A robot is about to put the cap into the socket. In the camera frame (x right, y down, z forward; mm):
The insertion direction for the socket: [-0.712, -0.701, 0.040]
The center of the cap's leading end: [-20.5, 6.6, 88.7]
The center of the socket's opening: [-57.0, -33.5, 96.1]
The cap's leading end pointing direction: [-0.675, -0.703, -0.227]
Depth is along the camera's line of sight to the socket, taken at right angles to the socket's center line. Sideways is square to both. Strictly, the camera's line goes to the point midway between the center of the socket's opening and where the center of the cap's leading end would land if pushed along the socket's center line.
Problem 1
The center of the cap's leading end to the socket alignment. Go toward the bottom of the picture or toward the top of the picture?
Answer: up

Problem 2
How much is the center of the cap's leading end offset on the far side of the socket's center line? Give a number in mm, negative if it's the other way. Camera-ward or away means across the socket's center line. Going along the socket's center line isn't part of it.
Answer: -4.5

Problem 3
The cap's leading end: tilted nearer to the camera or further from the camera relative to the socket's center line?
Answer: nearer
